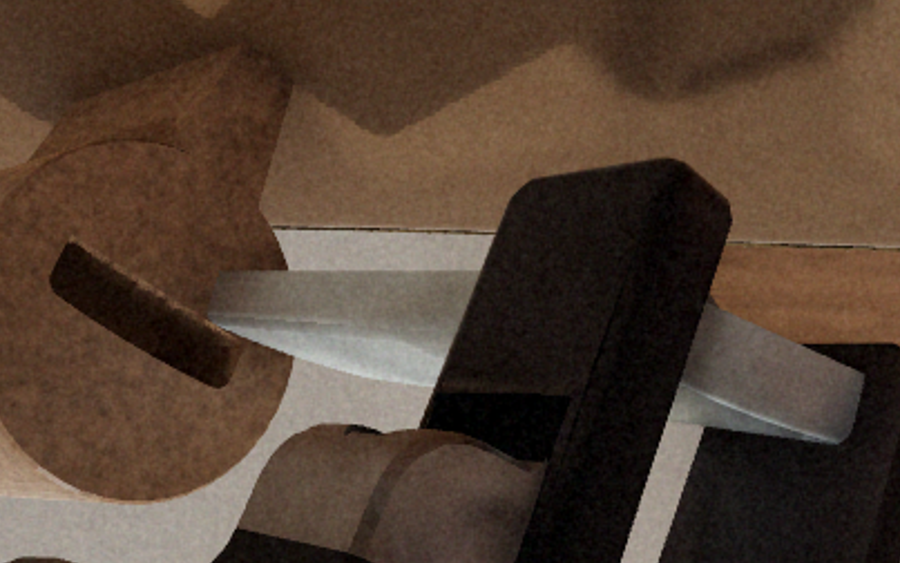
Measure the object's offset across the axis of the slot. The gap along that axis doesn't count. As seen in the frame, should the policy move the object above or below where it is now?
Above
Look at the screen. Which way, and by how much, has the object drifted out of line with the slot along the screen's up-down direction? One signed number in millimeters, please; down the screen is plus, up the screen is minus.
+3.6 mm
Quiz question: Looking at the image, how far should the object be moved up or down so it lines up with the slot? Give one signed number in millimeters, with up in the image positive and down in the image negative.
+3.6 mm
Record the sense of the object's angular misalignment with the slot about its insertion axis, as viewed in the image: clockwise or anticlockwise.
anticlockwise
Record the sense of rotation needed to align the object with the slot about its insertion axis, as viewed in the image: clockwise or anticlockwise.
clockwise
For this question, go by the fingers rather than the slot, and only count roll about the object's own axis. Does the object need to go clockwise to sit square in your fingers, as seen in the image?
Yes
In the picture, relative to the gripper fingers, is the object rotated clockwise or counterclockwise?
It's rotated counterclockwise.
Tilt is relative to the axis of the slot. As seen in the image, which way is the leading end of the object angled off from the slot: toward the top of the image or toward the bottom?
top
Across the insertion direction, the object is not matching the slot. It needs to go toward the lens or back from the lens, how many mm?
Toward the lens, 20.0 mm.
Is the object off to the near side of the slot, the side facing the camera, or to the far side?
far
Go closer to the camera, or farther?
Closer.
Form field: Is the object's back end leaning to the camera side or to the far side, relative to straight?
The back end leans 12.5° to the camera side.
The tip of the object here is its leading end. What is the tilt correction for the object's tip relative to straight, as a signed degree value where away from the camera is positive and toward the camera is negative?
-12.5°
